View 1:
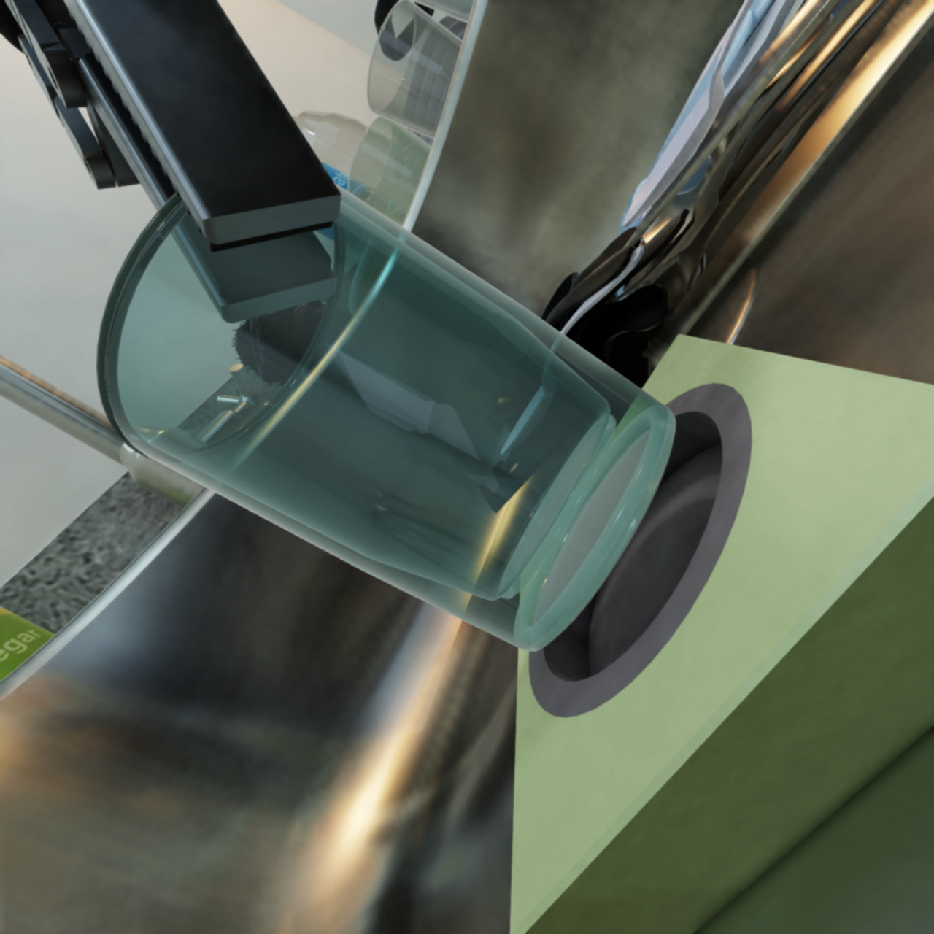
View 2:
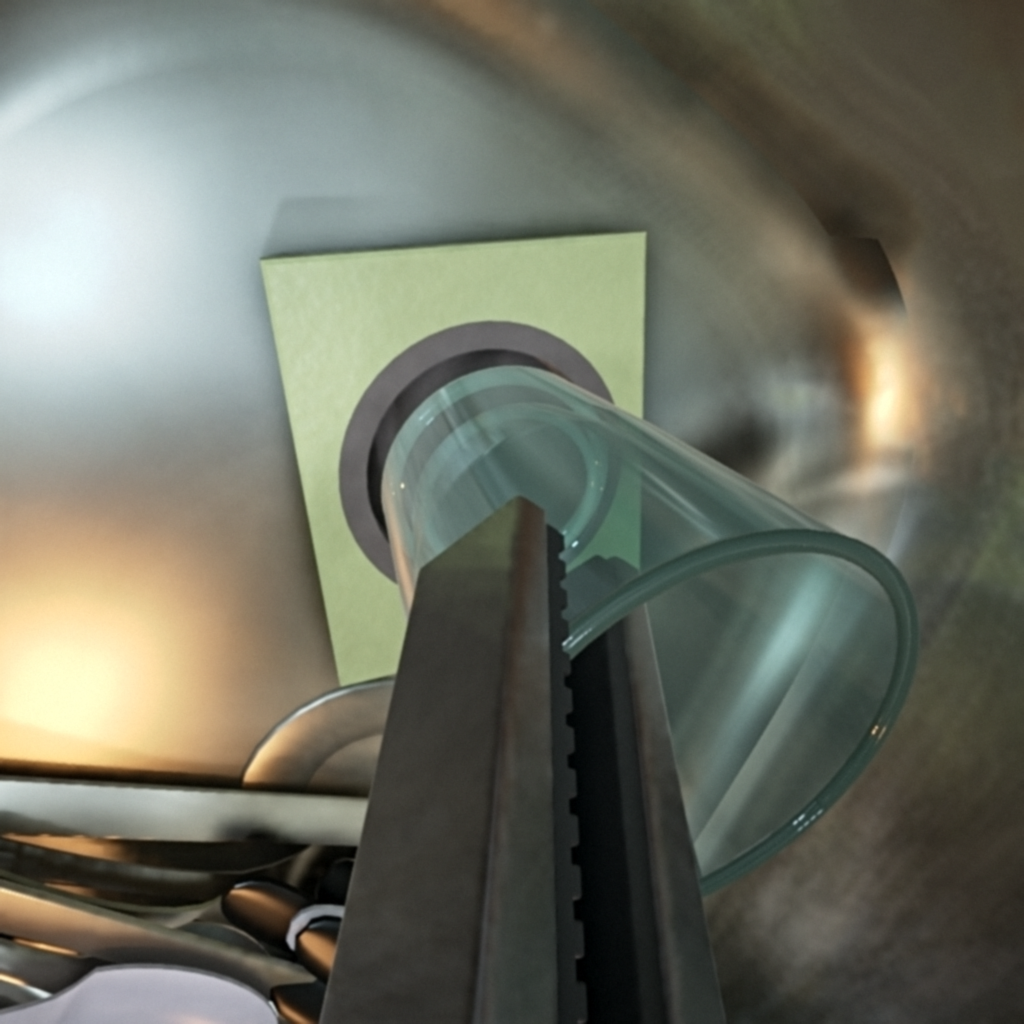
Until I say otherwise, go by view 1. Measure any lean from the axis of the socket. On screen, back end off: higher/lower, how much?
Higher, 2°

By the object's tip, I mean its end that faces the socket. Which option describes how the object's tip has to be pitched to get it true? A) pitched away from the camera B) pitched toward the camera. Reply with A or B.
A
